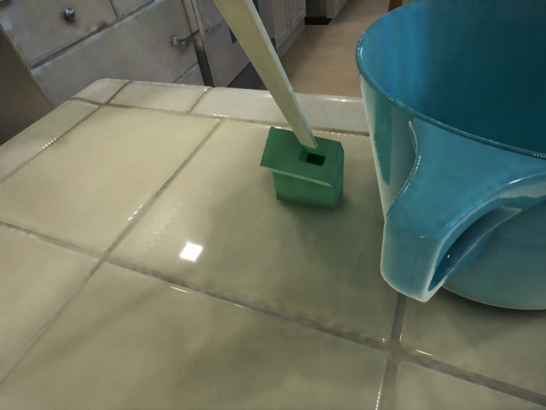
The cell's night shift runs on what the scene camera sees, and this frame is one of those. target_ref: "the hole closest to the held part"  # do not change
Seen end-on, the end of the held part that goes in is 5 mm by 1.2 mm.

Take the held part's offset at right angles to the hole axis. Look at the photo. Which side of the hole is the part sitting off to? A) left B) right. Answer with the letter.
B
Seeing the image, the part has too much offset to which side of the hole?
The right
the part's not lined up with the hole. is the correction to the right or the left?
to the left
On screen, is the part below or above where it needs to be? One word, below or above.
below
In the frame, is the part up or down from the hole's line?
It's down from the line in the frame.
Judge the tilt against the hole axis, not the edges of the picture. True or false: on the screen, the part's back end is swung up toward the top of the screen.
True
